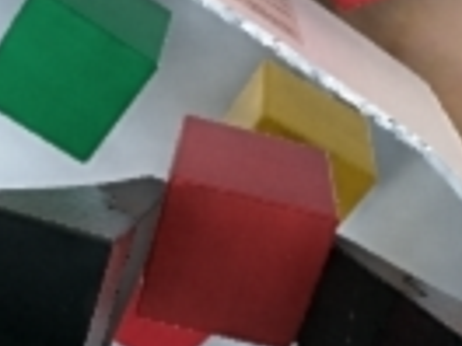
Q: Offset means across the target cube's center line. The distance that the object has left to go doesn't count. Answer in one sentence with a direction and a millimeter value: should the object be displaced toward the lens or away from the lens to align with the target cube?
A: It should be displaced 6.6 mm away from the lens.

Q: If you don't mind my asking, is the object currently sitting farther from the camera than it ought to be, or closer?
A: closer

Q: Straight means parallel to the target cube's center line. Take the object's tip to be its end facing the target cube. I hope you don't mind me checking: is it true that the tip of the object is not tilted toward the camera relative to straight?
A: Yes

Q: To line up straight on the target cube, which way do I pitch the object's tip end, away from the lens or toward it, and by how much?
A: Toward the lens, 7°

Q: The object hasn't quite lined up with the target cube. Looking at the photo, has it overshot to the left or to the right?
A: It has overshot to the left.

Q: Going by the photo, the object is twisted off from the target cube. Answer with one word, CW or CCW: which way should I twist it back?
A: CW

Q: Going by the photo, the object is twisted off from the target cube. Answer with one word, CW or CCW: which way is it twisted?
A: CCW

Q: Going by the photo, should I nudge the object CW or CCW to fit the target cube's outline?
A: Nudge it 16° CW.
